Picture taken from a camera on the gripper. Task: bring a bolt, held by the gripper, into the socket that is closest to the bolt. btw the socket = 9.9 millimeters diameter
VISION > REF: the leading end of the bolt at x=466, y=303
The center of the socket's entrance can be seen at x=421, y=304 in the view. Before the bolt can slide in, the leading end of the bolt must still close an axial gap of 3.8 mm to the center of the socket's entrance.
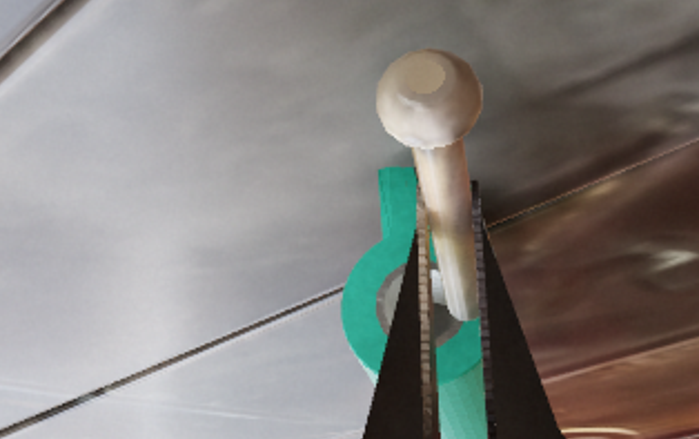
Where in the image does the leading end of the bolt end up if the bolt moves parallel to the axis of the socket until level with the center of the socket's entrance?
x=469, y=312
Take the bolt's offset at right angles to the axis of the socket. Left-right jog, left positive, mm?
5.5 mm
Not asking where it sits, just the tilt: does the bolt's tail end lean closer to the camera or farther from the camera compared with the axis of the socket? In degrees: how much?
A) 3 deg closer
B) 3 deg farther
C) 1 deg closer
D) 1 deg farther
B
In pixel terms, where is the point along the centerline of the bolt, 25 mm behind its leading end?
x=451, y=219
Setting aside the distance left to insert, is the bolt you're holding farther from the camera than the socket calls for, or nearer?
Nearer
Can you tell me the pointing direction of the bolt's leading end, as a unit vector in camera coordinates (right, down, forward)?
[0.16, 0.47, 0.87]
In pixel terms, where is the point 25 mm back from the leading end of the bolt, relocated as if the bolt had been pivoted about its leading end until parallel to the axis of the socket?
x=445, y=232
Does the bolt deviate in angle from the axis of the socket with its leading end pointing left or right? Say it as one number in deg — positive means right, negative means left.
-2
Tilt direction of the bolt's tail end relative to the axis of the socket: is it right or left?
right
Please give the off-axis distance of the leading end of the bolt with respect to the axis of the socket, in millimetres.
6.4
